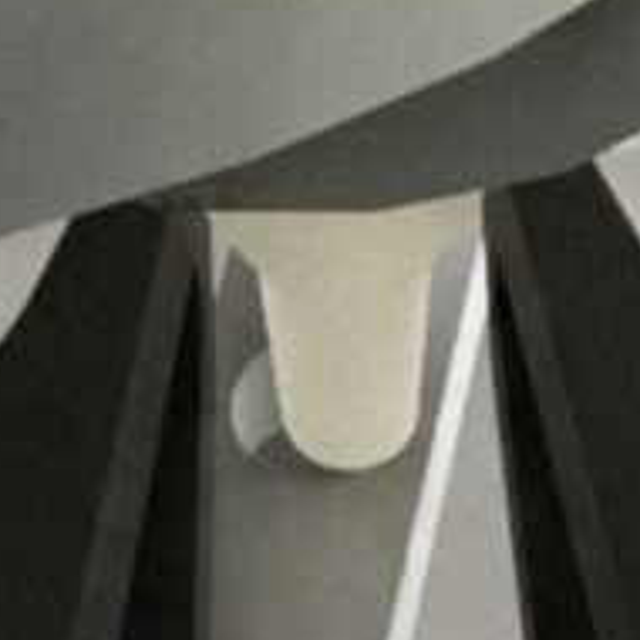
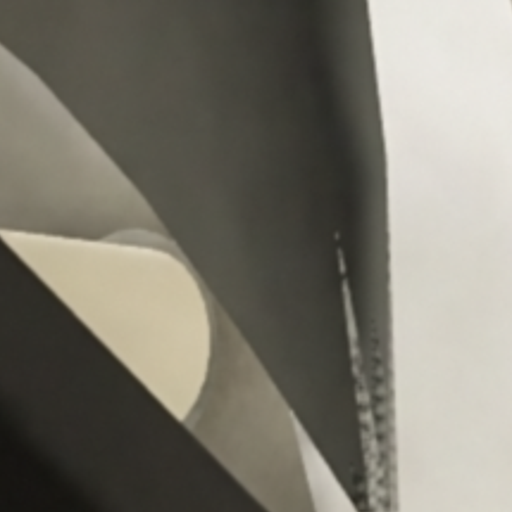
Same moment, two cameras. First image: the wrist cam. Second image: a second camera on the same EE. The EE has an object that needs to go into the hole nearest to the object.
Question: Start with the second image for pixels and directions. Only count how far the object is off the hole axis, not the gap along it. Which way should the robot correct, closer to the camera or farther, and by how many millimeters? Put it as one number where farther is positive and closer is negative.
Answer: +4.0 mm

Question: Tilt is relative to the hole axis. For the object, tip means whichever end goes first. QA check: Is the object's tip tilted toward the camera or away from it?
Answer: The tip is tilted 3° toward the camera.

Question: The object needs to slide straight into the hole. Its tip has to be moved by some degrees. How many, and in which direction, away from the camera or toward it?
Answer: 3 degrees, away from the camera.

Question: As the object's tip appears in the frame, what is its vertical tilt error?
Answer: Tip tilted down
